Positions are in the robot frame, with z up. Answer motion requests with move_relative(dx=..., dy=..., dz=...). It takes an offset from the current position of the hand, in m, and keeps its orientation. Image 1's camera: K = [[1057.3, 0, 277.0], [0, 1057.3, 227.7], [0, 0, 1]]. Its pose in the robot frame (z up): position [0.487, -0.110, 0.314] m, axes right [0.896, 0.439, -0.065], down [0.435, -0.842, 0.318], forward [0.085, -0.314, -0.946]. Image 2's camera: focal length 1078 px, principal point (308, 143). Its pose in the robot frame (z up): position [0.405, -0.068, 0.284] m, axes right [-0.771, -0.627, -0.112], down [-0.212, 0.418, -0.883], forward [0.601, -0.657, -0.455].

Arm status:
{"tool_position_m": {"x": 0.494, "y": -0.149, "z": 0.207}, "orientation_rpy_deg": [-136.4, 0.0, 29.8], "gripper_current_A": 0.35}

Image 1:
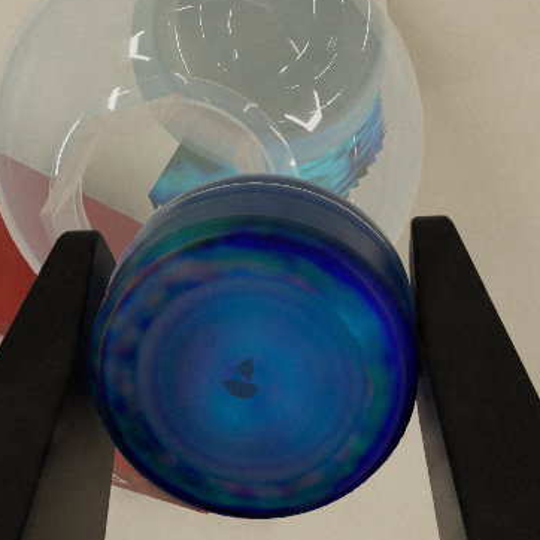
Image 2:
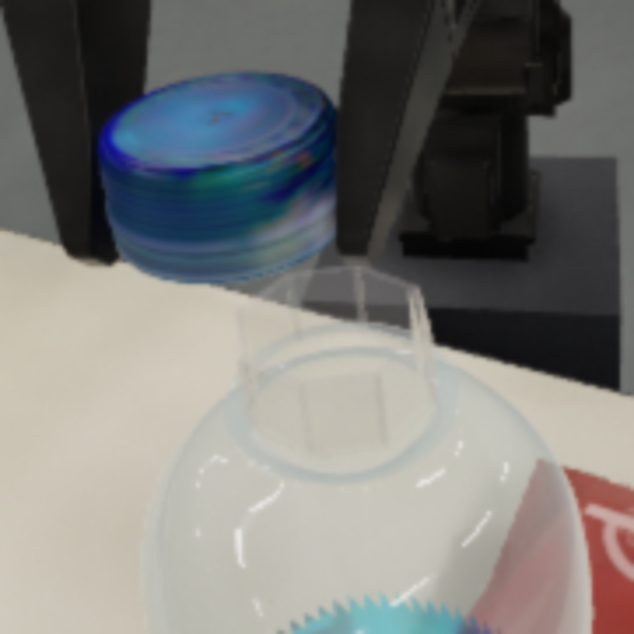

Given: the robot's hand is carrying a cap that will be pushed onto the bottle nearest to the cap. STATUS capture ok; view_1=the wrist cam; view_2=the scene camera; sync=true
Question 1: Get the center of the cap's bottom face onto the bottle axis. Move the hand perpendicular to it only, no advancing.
move_relative(dx=-0.015, dy=-0.001, dz=0.000)
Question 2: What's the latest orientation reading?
[-136.4, 0.0, 29.8]
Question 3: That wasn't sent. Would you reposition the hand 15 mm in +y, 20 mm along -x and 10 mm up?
move_relative(dx=-0.020, dy=0.015, dz=0.010)
